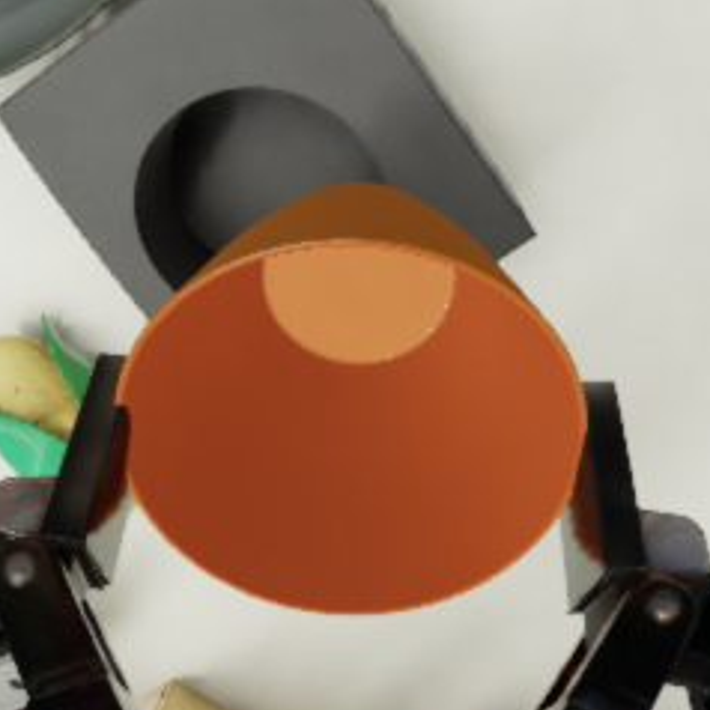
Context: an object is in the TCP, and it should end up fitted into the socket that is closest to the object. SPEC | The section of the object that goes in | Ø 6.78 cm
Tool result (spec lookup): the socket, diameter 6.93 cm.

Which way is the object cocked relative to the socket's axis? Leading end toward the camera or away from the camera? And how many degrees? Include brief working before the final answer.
Leading end at x=358, y=277
50 mm back along its center line: x=354, y=373
If it were straight, that would be at x=353, y=379
The difference has a component of 6.4 px toward the camera
At about 4.29 px/mm, that's 6.4 / 4.29 = 1.5 mm
Its rear end leans asin(1.5 / 50) = 2° that way, so its leading end points away from the camera
Answer: away, 2°
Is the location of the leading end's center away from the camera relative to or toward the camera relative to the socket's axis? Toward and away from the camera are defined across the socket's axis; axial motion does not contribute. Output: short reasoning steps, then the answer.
Leading end at x=358, y=277, socket at x=259, y=214
Gap along the axis ≈ 12.1 mm
Pushed straight in, it lands at x=359, y=259
Its miss has a component of 22.1 px away from the camera
Scale that way ≈ 3.45 px/mm
Offset = 22.1 / 3.45 = 6.4 mm
Answer: away
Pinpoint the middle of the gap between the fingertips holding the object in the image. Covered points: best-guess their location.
x=356, y=363
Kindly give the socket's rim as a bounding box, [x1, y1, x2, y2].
[134, 87, 389, 329]
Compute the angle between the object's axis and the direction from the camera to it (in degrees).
23°
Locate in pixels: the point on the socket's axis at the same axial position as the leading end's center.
x=252, y=230
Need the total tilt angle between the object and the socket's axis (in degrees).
2°
